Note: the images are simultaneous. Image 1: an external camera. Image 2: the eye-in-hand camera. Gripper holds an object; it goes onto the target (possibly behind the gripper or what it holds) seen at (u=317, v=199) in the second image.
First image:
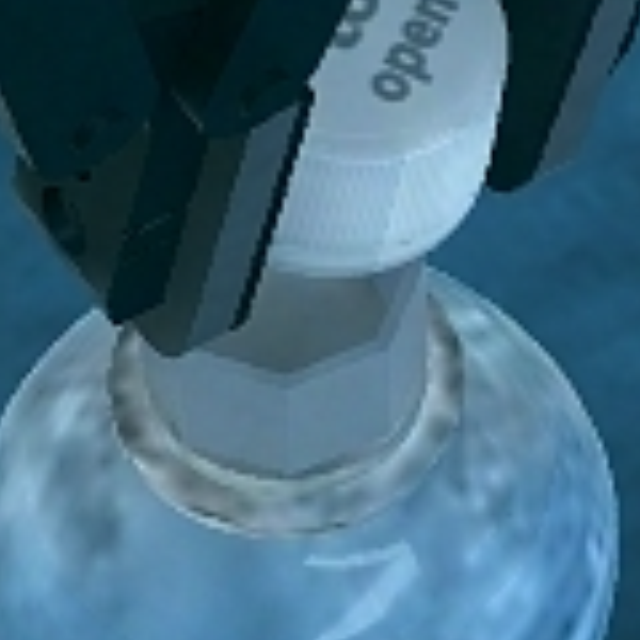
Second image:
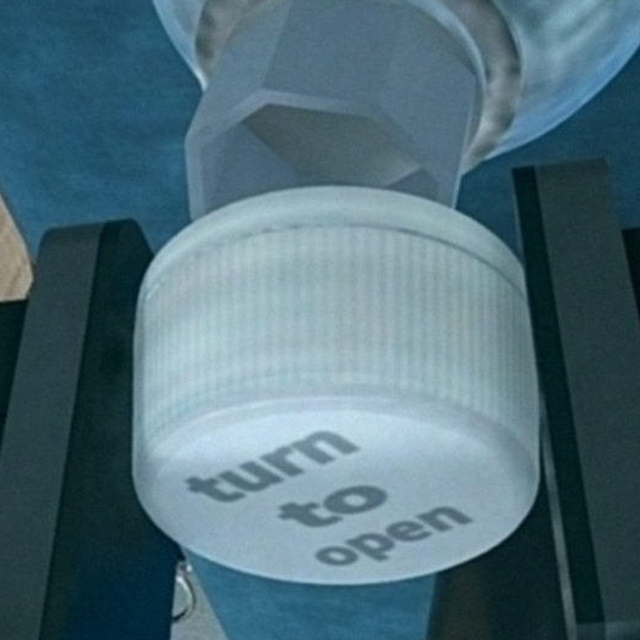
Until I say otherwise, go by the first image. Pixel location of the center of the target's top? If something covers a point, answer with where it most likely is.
(280, 265)
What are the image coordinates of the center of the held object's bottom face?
(309, 134)
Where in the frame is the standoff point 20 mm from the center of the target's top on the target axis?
(273, 134)
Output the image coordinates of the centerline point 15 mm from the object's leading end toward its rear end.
(340, 29)
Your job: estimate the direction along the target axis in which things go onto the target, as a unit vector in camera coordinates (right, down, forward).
[-0.03, 0.58, 0.81]
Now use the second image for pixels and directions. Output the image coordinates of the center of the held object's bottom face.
(332, 315)
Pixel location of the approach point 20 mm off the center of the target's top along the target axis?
(265, 374)
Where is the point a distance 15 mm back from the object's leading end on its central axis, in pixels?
(332, 481)
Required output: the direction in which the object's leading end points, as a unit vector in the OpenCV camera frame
[0.06, -0.80, 0.60]
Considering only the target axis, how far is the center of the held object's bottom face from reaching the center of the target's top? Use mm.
15 mm
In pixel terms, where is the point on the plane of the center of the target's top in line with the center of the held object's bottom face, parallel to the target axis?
(365, 189)
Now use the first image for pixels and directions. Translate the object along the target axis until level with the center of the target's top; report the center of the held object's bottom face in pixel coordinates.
(313, 230)
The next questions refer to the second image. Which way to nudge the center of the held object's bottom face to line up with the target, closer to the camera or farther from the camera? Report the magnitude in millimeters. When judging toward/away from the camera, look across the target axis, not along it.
Farther, 3 mm
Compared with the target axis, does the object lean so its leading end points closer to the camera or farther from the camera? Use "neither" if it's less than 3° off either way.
neither
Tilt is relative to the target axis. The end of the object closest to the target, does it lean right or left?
It leans left.
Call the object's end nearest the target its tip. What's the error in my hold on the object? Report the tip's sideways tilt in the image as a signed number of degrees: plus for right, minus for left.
-11.7°
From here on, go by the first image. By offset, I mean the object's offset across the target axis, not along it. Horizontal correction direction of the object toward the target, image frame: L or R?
L
